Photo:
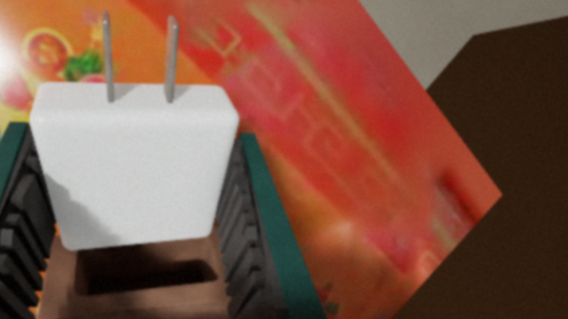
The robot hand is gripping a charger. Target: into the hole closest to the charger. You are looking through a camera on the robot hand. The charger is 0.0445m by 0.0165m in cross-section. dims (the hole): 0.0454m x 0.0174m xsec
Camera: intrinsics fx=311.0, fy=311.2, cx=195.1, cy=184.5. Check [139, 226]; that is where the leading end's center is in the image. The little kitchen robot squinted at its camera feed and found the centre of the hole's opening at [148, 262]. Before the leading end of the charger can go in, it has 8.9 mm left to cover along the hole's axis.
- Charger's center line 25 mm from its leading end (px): [139, 166]
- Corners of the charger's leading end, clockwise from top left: [69, 214], [199, 204], [210, 239], [65, 254]
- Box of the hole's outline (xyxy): [72, 234, 221, 297]
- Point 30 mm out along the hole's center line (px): [149, 206]
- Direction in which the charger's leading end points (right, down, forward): [-0.12, 0.73, 0.67]
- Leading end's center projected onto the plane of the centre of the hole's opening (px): [139, 241]
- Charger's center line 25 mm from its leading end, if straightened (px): [138, 172]
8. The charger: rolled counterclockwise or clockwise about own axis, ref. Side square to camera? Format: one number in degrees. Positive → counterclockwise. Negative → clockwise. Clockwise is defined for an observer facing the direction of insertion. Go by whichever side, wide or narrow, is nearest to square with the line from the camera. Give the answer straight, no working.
5
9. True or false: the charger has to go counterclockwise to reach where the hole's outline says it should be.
False.
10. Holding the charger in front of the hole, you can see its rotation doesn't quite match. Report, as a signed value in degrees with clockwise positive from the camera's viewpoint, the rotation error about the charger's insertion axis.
-2 degrees
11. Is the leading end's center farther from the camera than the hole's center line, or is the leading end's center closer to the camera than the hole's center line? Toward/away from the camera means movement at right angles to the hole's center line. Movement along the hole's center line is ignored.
Farther
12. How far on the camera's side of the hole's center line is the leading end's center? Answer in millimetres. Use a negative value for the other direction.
-8
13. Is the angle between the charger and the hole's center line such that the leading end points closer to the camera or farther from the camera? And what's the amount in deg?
5° closer
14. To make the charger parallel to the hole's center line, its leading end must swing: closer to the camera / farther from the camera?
Farther
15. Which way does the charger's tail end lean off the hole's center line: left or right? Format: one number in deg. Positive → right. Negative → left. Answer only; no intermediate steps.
1
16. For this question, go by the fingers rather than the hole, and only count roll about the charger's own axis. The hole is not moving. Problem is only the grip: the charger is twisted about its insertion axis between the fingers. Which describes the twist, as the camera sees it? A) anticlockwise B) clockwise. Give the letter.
A
